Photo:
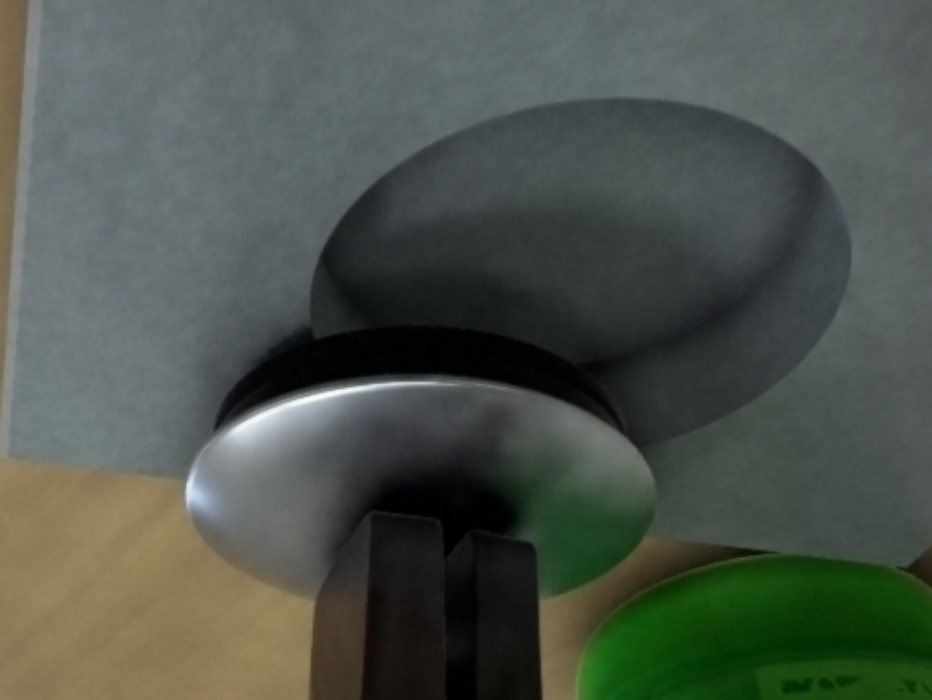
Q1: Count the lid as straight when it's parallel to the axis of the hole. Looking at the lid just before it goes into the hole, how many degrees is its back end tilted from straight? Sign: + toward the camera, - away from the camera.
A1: -3°
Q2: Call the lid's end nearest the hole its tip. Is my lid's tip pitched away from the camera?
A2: No.
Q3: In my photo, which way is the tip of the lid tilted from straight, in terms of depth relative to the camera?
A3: Toward the camera
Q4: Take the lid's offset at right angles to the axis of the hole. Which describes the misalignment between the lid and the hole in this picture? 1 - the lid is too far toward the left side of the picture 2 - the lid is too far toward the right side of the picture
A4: 1
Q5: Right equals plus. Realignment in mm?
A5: 18.2 mm
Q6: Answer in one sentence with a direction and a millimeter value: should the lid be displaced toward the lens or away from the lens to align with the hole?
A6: It should be displaced 17.6 mm toward the lens.
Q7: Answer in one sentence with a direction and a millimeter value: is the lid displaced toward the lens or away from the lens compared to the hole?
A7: It is displaced 17.6 mm away from the lens.
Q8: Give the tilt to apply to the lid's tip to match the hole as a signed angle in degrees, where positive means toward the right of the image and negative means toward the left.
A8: -4°
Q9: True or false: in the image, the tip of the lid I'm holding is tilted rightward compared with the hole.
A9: True
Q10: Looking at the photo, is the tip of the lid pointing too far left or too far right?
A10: It's pointing too far right.
